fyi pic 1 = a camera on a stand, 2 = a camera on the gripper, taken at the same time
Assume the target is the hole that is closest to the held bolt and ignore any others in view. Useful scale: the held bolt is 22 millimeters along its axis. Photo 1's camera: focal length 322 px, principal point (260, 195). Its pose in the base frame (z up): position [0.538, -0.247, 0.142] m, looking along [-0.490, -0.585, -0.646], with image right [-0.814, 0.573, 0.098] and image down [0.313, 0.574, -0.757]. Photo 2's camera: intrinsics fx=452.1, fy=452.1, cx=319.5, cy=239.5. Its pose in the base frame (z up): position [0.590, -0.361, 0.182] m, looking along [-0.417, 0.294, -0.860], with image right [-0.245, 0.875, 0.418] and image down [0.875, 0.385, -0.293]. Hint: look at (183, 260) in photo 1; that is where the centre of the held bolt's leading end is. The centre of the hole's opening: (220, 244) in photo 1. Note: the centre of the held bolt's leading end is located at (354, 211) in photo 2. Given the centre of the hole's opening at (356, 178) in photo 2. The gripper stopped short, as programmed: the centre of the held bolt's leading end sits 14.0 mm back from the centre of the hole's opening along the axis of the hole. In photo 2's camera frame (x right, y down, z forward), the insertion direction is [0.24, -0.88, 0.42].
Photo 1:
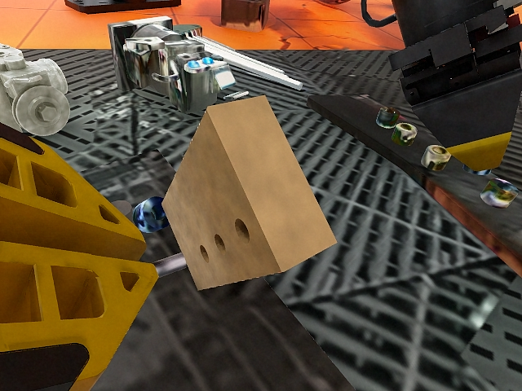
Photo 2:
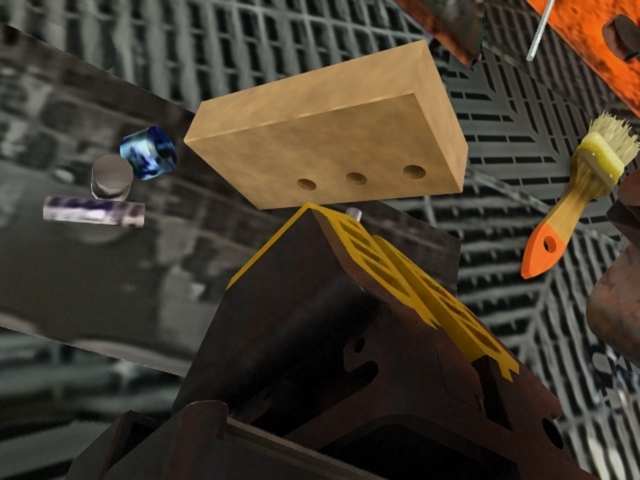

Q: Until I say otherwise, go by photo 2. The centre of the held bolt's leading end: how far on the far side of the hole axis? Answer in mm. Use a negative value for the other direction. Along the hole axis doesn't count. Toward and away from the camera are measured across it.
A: -1

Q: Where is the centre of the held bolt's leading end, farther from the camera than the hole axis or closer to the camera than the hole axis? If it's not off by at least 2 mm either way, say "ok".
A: ok

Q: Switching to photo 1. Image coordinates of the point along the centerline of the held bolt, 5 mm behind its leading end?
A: (167, 265)

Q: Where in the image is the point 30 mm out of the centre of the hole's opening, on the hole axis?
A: (131, 283)

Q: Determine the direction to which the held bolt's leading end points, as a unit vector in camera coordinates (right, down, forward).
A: [0.85, -0.25, 0.47]

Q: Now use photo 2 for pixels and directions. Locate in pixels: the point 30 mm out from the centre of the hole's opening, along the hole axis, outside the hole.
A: (337, 254)

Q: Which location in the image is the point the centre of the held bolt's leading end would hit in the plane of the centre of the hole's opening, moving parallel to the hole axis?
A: (362, 178)

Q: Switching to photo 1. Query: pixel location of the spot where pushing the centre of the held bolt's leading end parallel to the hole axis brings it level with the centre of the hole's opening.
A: (222, 243)

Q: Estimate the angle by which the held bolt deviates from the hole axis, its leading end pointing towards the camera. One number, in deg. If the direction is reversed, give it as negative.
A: +1
